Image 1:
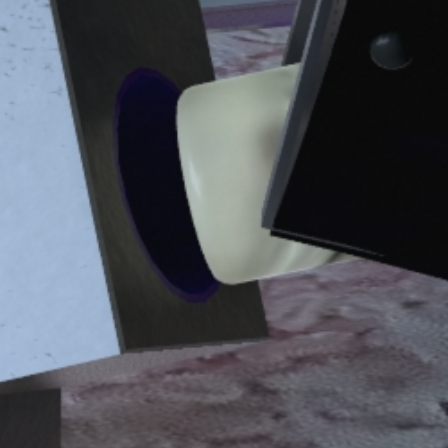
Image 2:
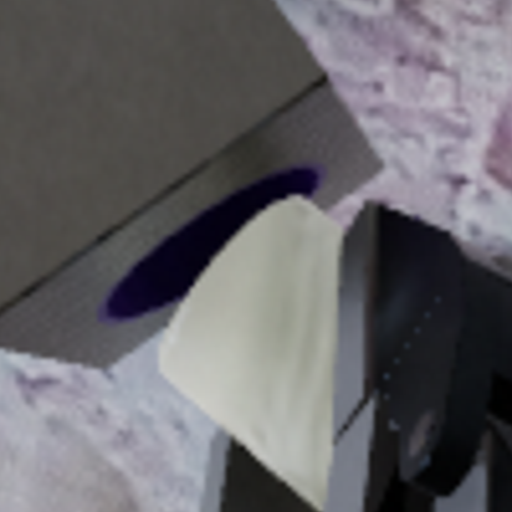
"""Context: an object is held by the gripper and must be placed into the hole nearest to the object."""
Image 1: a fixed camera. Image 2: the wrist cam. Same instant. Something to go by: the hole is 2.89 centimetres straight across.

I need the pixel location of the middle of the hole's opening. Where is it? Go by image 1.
[172, 184]
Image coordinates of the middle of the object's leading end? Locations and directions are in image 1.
[197, 188]
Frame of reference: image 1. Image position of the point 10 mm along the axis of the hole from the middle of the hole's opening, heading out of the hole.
[241, 166]
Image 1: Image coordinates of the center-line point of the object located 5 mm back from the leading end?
[235, 180]
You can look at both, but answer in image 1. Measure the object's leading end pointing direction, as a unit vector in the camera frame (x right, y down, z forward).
[-0.97, 0.20, 0.16]
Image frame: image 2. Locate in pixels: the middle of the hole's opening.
[214, 244]
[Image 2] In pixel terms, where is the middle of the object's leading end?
[227, 278]
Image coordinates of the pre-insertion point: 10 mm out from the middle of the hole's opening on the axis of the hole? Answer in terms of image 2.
[261, 315]
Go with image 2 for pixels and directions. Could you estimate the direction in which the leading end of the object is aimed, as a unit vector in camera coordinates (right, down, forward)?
[-0.77, -0.58, 0.27]
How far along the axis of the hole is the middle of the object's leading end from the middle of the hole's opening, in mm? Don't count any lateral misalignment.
4 mm
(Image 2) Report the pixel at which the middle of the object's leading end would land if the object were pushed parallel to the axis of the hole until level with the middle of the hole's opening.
[209, 251]
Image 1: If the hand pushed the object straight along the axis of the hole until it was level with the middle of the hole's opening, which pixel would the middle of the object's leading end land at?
[171, 195]
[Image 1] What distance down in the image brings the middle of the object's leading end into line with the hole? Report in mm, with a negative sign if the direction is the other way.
-1
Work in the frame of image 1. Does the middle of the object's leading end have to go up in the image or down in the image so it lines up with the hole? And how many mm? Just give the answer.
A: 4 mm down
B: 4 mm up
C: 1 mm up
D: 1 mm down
C
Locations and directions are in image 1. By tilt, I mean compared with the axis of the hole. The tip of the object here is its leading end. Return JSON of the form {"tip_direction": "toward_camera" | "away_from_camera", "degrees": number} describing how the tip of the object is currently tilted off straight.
{"tip_direction": "toward_camera", "degrees": 16}
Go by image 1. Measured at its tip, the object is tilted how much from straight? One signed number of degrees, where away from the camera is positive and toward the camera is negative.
-16°
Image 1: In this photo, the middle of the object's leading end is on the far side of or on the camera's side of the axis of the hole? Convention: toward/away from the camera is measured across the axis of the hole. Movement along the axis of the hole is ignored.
camera's side
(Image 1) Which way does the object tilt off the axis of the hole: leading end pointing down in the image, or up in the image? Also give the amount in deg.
up, 3°
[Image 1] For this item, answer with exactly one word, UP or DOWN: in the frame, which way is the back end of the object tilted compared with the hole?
DOWN
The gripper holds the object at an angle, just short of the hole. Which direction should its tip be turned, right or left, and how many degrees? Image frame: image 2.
Right, 16 degrees
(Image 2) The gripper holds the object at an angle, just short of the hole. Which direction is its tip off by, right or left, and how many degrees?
Left, 16 degrees
